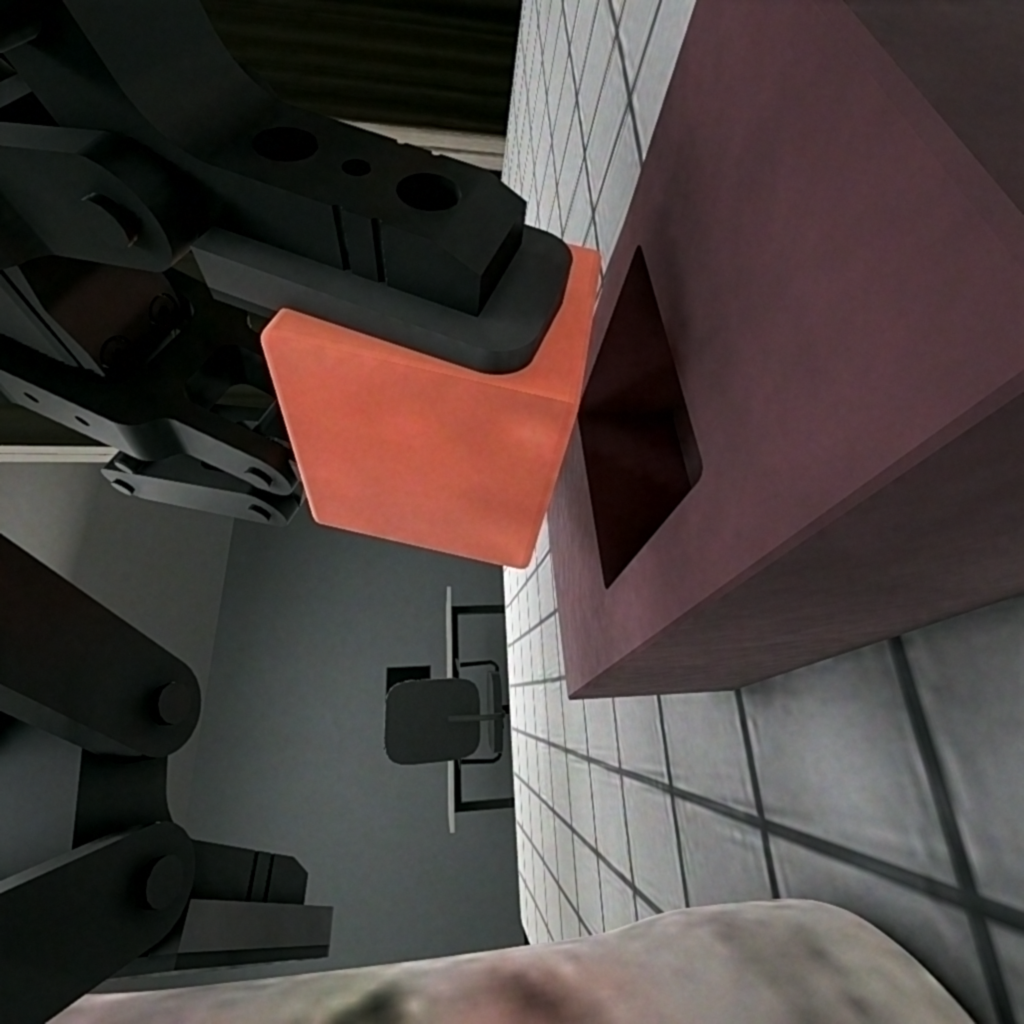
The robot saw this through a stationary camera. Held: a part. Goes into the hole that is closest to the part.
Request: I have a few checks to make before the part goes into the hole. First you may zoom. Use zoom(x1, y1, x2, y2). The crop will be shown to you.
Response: zoom(270, 130, 900, 760)
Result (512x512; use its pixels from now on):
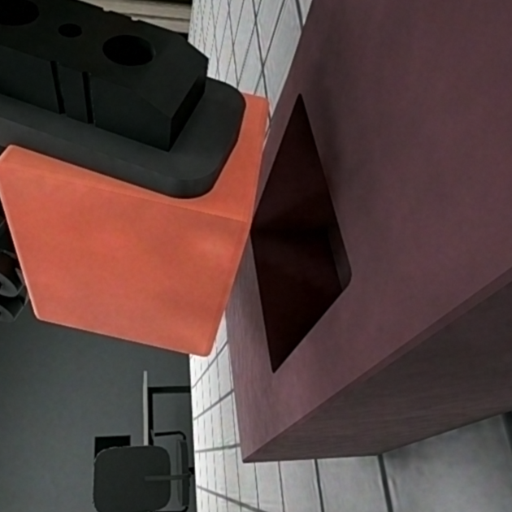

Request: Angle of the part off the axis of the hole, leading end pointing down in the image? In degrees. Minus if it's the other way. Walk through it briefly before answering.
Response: Leading end at [239, 234]
30 mm back along its center line: [83, 198]
If it were straight, that would be at [73, 230]
The difference has a component of 34.2 px up in the image
At about 5.63 px/mm, that's 34.2 / 5.63 = 6.1 mm
Its rear end leans asin(6.1 / 30) = 12° that way, so its leading end points down in the image
So: 12

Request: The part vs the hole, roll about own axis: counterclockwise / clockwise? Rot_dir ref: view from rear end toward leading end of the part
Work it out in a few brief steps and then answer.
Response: Across its leading end, its midline runs from [222, 292] to [263, 150]
Matched to the hole, that would run from [224, 283] to [261, 160]
So it's rolled about 9° counterclockwise
So: counterclockwise

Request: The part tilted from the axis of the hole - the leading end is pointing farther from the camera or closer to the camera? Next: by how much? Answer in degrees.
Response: closer, 10°

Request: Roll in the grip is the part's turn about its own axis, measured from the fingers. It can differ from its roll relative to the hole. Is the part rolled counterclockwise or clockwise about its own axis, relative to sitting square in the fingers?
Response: counterclockwise

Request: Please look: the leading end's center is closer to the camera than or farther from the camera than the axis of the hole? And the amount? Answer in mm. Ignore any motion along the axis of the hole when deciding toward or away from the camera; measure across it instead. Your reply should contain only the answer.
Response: closer, 1.7 mm

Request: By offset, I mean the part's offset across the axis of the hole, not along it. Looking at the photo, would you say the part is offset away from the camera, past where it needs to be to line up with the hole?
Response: No

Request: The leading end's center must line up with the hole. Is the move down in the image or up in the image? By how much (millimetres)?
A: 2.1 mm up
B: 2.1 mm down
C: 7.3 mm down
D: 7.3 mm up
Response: B

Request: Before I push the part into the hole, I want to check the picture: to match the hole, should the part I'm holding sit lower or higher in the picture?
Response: lower

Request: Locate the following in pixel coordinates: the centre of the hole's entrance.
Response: [284, 246]

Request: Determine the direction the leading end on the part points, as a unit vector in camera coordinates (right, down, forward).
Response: [0.97, 0.22, 0.00]

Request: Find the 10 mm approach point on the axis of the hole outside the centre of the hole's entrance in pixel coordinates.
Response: [234, 245]

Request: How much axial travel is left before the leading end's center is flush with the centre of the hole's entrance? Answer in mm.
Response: 9.6 mm

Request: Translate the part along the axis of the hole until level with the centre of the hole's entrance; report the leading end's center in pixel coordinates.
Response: [288, 235]

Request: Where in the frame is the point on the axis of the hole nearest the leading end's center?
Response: [236, 245]
